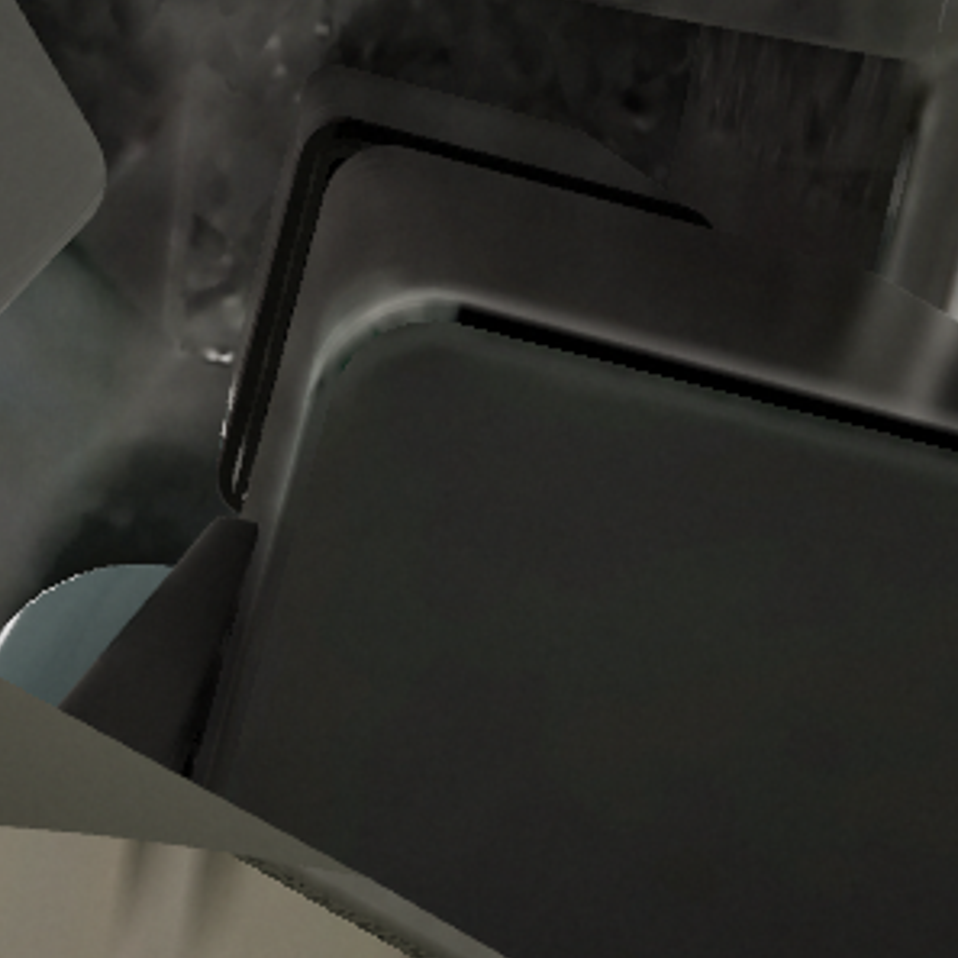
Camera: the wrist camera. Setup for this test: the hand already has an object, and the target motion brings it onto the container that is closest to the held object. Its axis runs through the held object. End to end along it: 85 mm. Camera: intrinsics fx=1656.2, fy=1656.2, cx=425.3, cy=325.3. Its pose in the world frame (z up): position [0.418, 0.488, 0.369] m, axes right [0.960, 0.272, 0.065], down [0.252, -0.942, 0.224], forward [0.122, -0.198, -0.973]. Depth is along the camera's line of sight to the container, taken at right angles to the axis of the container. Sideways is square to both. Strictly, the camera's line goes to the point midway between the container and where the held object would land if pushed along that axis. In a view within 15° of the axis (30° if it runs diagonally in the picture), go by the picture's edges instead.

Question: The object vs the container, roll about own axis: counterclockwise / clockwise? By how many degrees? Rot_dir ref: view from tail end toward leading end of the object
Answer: counterclockwise, 1°
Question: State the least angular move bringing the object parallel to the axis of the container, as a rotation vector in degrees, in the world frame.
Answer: [0, 1, 0]
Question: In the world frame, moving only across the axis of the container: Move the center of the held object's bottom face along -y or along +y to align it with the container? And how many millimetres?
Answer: -y, 5 mm
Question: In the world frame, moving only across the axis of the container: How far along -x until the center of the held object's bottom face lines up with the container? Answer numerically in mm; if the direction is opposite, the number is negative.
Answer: 3
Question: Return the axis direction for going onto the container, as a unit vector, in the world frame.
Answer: [0.00, 0.00, -1.00]
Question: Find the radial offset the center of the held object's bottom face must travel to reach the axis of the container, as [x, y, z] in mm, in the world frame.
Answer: [-2.5, -5.2, 0.0]
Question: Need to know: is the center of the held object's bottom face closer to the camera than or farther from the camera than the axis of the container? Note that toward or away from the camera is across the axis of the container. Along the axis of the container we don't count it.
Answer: closer
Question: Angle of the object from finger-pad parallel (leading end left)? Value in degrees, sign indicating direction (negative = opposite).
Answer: 4
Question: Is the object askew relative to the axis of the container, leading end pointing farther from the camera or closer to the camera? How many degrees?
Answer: farther, 1°
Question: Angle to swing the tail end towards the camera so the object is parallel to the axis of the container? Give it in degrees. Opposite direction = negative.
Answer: -1
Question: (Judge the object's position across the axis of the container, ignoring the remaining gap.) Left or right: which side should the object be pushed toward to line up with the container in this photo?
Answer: left
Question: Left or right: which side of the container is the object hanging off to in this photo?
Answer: right
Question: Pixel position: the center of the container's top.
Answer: (470, 380)
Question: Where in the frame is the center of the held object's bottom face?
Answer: (555, 487)
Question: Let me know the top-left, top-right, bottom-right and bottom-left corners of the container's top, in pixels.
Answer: (330, 136), (718, 242), (600, 607), (227, 515)
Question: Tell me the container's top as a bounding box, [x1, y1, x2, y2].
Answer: [227, 136, 718, 607]
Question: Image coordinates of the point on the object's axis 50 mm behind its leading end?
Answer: (630, 669)
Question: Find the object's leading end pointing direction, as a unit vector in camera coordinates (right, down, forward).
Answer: [-0.05, -0.21, 0.98]
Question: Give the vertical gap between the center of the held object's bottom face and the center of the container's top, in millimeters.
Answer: 64 mm
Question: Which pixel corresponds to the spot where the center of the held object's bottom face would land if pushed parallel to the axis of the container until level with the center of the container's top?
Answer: (495, 352)
